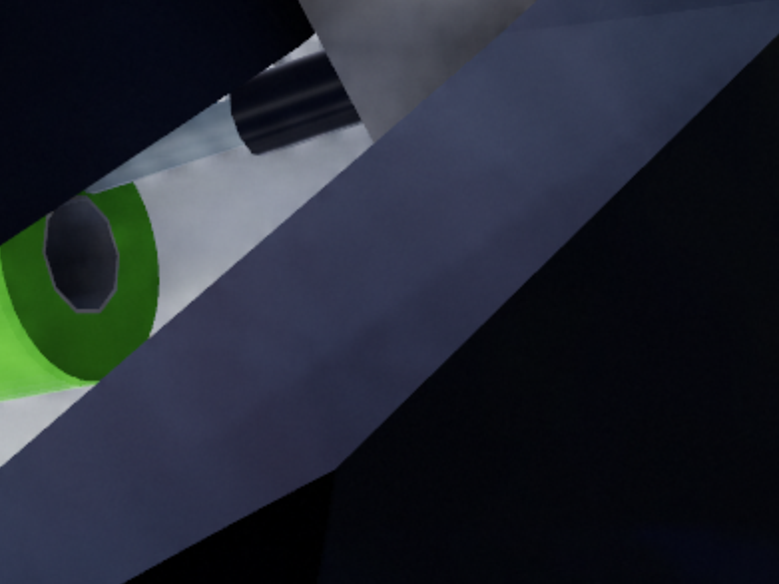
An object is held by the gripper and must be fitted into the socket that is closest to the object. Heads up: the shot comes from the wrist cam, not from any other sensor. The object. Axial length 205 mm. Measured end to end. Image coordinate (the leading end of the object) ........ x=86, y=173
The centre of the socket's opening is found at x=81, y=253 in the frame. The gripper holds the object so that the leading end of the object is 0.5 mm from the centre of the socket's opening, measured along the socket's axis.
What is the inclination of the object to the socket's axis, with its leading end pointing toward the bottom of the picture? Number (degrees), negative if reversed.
+4.4
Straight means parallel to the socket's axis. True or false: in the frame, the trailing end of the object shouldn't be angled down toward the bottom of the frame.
False
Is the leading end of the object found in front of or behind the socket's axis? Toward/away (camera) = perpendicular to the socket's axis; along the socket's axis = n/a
Behind
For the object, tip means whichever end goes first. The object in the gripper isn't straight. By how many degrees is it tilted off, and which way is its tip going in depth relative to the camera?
9.4°, tip toward the camera
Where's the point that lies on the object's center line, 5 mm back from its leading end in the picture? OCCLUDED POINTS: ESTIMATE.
x=166, y=146
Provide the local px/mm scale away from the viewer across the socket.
11.7
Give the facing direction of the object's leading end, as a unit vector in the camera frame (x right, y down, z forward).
[-0.86, 0.33, 0.39]
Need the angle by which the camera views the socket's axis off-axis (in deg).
52.1
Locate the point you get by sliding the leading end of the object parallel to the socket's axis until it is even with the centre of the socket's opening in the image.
x=78, y=175
